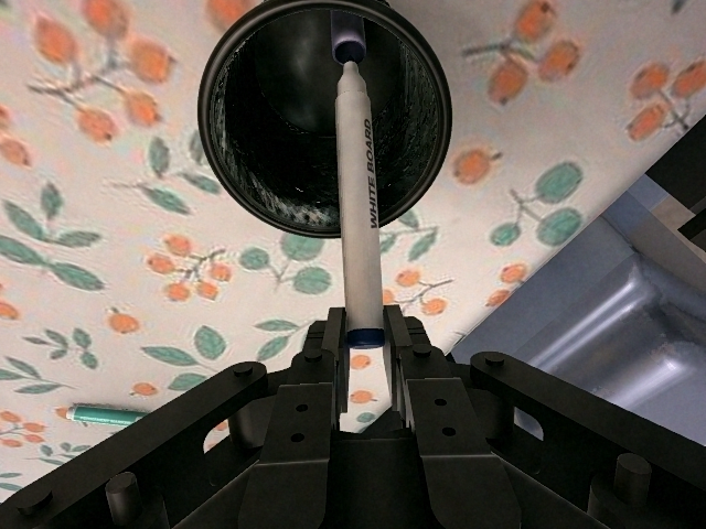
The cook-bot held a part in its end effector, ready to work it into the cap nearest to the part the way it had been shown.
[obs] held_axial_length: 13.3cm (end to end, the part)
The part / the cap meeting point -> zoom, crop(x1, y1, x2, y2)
crop(290, 20, 410, 140)
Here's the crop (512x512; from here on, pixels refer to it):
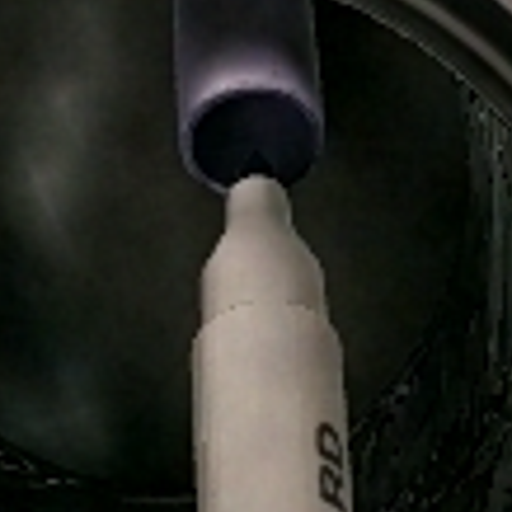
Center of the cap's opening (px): (252, 143)
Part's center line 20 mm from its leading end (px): (263, 305)
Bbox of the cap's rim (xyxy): [190, 93, 313, 191]
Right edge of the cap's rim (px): (314, 138)
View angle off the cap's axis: 45°

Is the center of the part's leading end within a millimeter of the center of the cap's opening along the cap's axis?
No
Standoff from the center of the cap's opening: 3 mm
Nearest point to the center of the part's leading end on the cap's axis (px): (254, 169)
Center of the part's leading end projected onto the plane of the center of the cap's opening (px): (252, 130)

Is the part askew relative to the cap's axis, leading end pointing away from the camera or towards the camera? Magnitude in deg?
1° away

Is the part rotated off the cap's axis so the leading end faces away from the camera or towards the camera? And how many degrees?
1° away
